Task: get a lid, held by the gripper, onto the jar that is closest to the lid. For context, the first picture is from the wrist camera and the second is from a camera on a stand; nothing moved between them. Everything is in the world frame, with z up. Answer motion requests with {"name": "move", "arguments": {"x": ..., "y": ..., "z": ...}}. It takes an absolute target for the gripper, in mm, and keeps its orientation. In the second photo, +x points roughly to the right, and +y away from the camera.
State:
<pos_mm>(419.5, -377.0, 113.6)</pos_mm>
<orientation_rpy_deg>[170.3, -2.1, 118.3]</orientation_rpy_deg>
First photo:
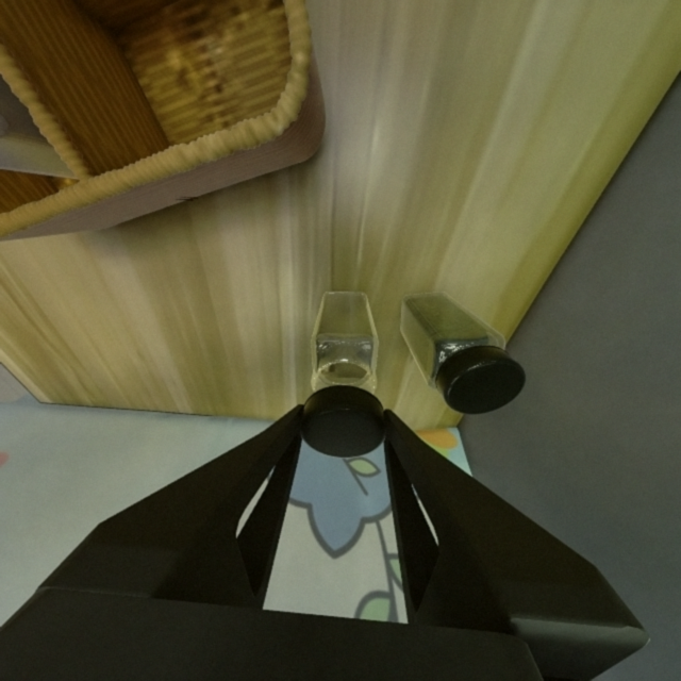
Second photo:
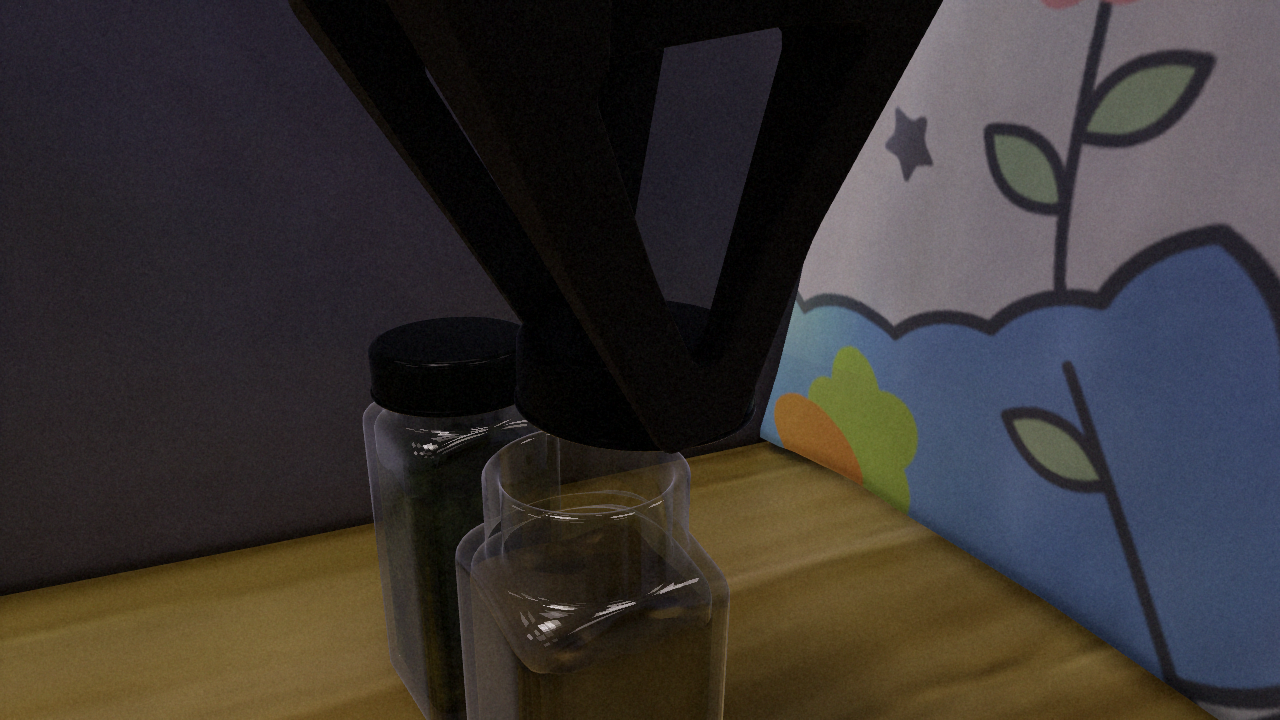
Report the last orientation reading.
[170.3, -2.1, 118.3]
